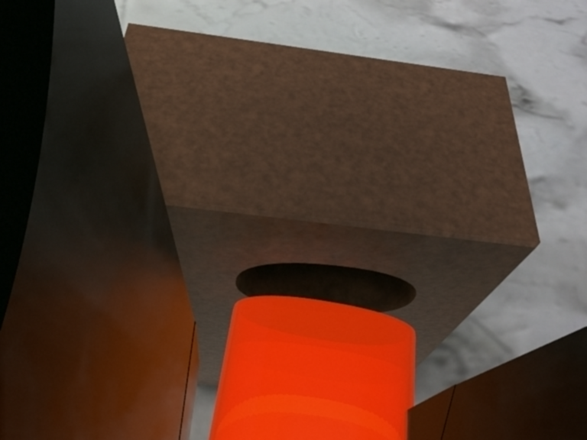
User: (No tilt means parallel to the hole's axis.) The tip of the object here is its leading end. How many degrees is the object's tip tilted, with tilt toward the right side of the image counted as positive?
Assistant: 5°
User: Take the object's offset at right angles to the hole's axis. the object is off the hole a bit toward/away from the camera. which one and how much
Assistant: toward, 3 mm
